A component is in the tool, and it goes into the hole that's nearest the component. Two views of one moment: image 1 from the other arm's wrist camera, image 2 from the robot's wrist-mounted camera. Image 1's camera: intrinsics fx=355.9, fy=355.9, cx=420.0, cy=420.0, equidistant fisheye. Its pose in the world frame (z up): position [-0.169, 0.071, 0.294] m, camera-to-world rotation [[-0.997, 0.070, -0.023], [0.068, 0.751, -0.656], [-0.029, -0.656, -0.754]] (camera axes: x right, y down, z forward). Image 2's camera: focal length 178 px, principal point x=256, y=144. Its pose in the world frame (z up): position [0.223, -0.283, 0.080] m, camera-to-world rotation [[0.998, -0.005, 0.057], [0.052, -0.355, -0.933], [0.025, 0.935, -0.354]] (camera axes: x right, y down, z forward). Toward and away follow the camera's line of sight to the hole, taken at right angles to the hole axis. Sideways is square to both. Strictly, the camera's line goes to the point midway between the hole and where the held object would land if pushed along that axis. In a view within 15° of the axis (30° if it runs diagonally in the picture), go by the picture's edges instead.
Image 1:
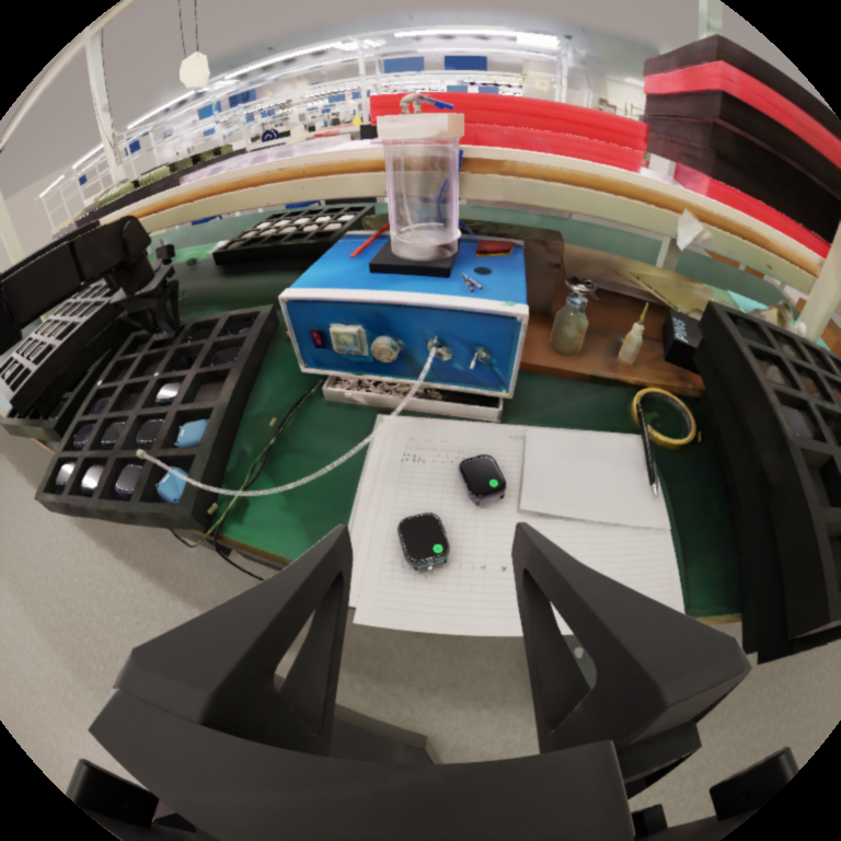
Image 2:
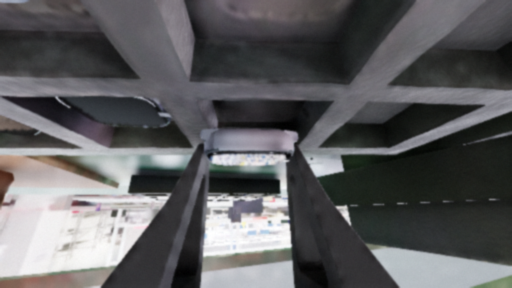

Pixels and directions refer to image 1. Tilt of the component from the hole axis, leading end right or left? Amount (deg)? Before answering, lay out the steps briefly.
Leading end at x=169, y=334
10 mm back along its center line: x=167, y=329
If it were straight, that would be at x=166, y=330
The difference has a component of 0.3 px right
At about 0.59 px/mm, that's 0.3 / 0.59 = 0.5 mm
Its back end leans asin(0.5 / 10) = 3° that way, so its leading end points left
Answer: Left, 3 degrees

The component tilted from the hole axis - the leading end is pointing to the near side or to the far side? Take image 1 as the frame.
Near side

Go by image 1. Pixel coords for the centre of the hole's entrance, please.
x=166, y=337

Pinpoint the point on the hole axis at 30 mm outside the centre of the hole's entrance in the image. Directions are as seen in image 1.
x=159, y=322

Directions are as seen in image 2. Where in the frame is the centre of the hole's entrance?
x=260, y=130

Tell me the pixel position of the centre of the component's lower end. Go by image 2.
x=248, y=135

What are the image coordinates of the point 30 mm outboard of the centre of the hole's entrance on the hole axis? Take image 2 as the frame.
x=262, y=183

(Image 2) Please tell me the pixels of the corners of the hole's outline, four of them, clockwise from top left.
x=193, y=98, x=335, y=100, x=297, y=147, x=216, y=148

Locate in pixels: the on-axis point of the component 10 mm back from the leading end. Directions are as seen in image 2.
x=248, y=153

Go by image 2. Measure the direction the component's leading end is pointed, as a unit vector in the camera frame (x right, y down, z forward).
[-0.02, -0.96, 0.27]

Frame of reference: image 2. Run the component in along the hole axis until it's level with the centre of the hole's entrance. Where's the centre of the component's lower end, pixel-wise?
x=248, y=130

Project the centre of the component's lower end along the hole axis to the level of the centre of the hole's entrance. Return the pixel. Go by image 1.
x=169, y=336

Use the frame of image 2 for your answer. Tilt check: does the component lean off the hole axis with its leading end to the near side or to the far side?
Near side
